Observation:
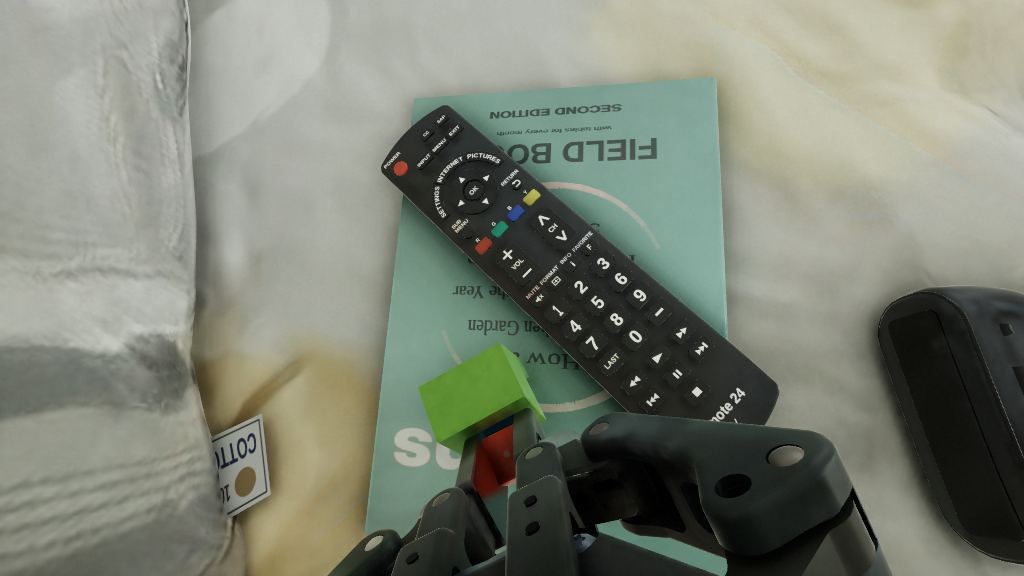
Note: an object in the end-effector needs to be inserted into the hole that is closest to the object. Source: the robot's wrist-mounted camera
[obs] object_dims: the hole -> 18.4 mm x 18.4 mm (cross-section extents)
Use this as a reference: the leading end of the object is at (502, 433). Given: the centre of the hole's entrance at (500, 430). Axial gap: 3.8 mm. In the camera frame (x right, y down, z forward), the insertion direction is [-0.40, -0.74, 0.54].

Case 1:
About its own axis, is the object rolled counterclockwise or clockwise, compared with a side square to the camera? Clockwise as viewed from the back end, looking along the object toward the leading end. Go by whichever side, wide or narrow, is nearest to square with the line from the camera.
Counterclockwise

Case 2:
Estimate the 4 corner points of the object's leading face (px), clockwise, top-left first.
(476, 441), (518, 420), (527, 425), (488, 445)

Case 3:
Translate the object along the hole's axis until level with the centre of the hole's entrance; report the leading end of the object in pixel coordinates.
(498, 424)

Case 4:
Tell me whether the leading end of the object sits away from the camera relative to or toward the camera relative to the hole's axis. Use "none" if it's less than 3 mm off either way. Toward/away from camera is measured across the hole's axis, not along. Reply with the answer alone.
Toward

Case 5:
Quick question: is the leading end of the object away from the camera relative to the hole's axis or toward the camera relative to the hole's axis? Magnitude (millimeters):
7.7 mm toward

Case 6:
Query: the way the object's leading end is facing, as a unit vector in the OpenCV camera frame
[-0.40, -0.81, 0.43]

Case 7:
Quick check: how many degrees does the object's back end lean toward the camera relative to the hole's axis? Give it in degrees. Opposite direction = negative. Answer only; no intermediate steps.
-8

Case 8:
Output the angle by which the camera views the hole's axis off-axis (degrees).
71

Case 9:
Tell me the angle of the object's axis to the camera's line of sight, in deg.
79

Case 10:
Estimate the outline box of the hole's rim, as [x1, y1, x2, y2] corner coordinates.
[470, 412, 528, 447]

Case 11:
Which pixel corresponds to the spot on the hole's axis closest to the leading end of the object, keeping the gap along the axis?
(504, 440)

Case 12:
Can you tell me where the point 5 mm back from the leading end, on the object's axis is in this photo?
(508, 446)
